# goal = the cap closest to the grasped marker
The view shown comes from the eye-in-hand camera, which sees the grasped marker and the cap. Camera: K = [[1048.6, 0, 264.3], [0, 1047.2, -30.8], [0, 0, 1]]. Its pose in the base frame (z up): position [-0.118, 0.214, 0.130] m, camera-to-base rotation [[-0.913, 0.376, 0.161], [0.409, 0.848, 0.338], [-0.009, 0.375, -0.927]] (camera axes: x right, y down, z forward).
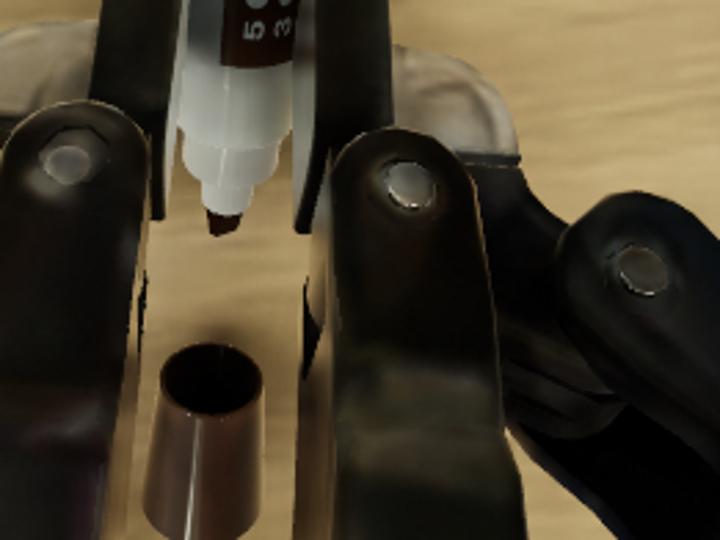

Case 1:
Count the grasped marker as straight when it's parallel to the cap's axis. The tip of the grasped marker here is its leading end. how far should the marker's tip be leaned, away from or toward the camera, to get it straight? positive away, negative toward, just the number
-6°
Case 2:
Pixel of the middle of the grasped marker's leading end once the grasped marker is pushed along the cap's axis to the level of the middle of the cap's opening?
[213, 380]
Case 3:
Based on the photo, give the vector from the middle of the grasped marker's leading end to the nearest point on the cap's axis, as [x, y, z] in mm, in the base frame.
[0.3, -0.1, -0.4]
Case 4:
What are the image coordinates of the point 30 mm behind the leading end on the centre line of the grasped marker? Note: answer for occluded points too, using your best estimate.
[242, 49]
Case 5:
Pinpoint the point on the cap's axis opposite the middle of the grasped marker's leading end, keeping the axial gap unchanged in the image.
[223, 233]
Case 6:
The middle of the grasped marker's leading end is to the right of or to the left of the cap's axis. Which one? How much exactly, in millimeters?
right, 0.3 mm
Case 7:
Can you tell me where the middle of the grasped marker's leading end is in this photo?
[225, 235]
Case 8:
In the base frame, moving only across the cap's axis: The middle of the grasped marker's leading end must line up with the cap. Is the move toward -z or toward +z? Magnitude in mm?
-z, 0.4 mm
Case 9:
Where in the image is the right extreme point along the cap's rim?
[259, 382]
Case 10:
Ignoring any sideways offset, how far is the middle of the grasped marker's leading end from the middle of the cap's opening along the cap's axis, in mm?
25.6 mm
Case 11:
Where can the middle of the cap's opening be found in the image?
[211, 378]
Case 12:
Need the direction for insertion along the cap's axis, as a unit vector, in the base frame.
[0.48, 0.88, 0.00]
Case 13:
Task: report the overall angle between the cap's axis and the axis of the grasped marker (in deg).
6°
